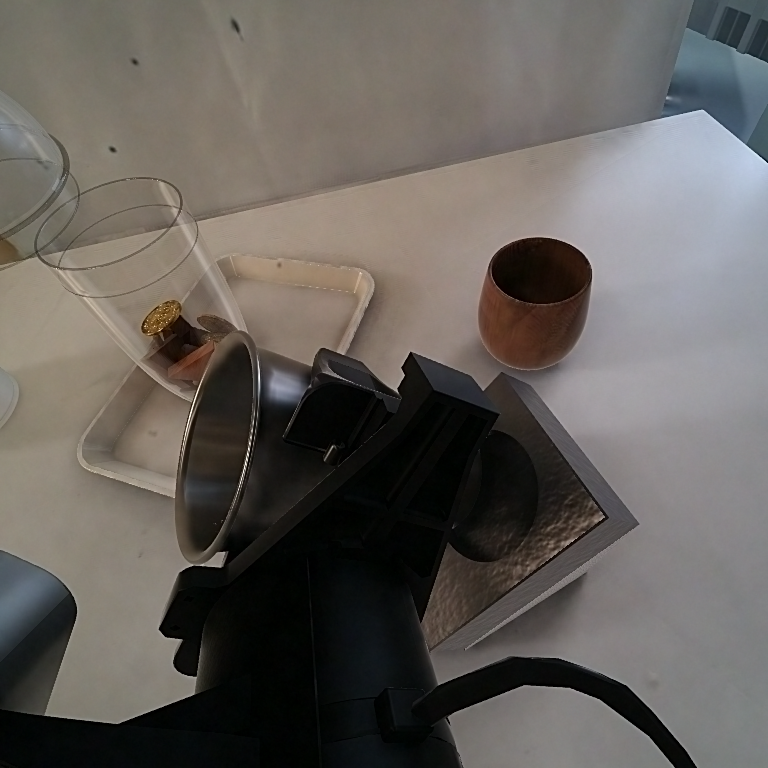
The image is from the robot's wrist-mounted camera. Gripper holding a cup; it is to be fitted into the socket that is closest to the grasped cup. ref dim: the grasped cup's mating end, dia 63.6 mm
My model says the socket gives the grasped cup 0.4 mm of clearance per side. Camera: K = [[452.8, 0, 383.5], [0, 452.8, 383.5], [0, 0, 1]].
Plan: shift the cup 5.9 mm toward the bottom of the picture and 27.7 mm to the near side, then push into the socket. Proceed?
Not yet. Swing the cup's rear end 3° toward the top of the picture, pivoting on its leading end. Then make that move, and push it straight in.

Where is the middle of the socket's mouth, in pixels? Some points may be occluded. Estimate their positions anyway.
[481, 492]

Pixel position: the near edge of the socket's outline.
[537, 505]

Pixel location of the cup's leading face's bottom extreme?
[432, 530]

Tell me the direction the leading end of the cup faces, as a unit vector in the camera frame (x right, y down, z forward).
[0.80, 0.21, 0.57]

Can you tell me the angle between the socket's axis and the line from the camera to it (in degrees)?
40

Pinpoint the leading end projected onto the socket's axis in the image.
[477, 492]

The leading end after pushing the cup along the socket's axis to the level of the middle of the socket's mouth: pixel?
[444, 473]
